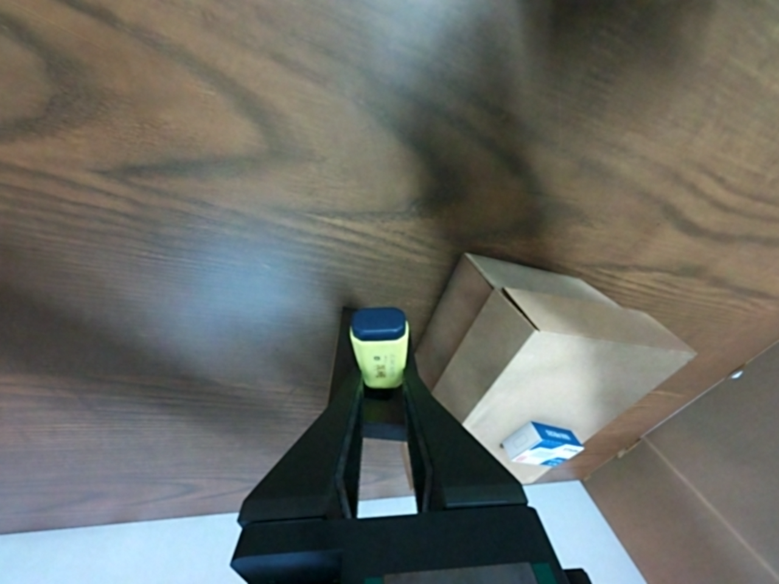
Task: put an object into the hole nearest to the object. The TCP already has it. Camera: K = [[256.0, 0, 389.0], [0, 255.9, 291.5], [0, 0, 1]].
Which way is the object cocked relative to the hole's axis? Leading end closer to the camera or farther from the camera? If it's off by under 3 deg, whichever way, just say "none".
farther
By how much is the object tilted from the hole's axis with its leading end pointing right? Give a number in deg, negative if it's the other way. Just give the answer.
7
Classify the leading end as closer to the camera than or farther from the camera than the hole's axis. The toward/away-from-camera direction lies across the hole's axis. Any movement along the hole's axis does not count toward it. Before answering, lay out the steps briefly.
Leading end at [383, 376], hole at [374, 388]
Gap along the axis ≈ 10.8 mm
Pushed straight in, it lands at [379, 387]
Its miss has a component of 2.9 px farther from the camera
Scale that way ≈ 1.26 px/mm
Offset = 2.9 / 1.26 = 2.3 mm
Answer: farther
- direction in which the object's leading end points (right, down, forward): [0.00, 0.53, 0.85]
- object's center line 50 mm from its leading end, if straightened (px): [410, 316]
